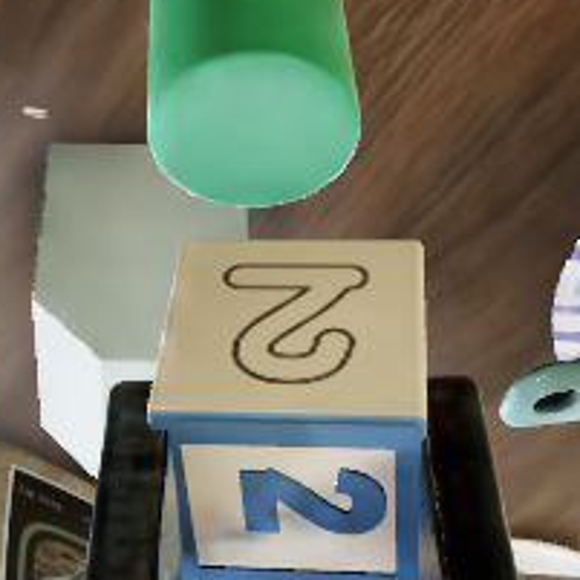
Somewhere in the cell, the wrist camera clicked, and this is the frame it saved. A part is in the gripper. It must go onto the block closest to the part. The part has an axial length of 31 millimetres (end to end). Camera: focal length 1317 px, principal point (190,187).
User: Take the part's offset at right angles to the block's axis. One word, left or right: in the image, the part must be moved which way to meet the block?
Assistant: left
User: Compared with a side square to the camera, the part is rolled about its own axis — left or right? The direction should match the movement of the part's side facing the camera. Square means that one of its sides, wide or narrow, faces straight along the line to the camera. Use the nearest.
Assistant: left
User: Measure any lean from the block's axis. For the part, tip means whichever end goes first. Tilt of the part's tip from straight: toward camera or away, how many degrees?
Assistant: Away, 7°
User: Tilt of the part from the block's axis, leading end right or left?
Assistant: right
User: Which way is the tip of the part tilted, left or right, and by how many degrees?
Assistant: Right, 7 degrees
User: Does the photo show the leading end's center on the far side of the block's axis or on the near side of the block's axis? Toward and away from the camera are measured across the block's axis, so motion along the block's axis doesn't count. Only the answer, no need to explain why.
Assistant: far side
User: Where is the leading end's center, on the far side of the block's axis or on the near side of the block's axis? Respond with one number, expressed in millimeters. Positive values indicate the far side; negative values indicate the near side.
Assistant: 17
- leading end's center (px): (305,325)
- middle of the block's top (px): (254,137)
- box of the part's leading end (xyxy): [180, 236, 423, 407]
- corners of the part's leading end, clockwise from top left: (180,236), (423,236), (422,407), (203,402)
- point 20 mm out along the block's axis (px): (261,245)
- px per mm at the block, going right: 7.4
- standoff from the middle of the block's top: 20 mm
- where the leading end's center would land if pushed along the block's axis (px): (296,220)
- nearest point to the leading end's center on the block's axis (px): (261,243)
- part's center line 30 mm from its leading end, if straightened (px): (324,523)
